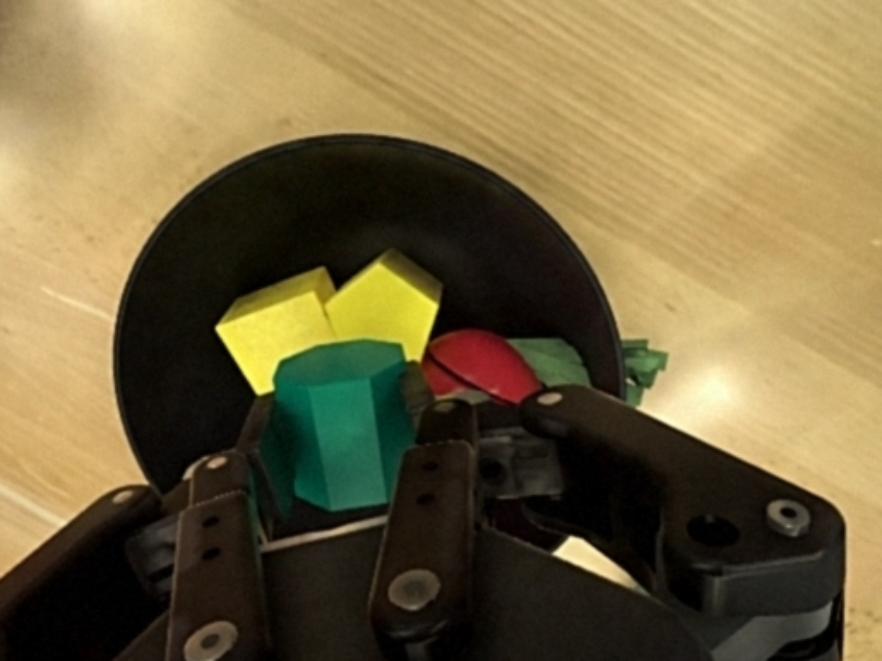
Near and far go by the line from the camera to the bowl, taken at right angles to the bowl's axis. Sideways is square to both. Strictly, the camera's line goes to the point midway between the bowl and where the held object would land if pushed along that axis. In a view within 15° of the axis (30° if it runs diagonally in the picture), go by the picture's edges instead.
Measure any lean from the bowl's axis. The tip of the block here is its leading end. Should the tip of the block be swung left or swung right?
It should be swung right.
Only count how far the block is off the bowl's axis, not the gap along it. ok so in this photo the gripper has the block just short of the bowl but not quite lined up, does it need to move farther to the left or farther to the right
farther to the right
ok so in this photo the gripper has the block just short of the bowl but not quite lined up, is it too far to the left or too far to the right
too far to the left
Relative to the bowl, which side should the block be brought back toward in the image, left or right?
Right
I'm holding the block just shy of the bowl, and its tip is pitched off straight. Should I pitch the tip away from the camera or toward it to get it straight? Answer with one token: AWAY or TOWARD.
TOWARD
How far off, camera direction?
5.7 mm too close to the camera.
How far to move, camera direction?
5.7 mm away from the camera.
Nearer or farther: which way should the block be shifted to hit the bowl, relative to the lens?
Farther
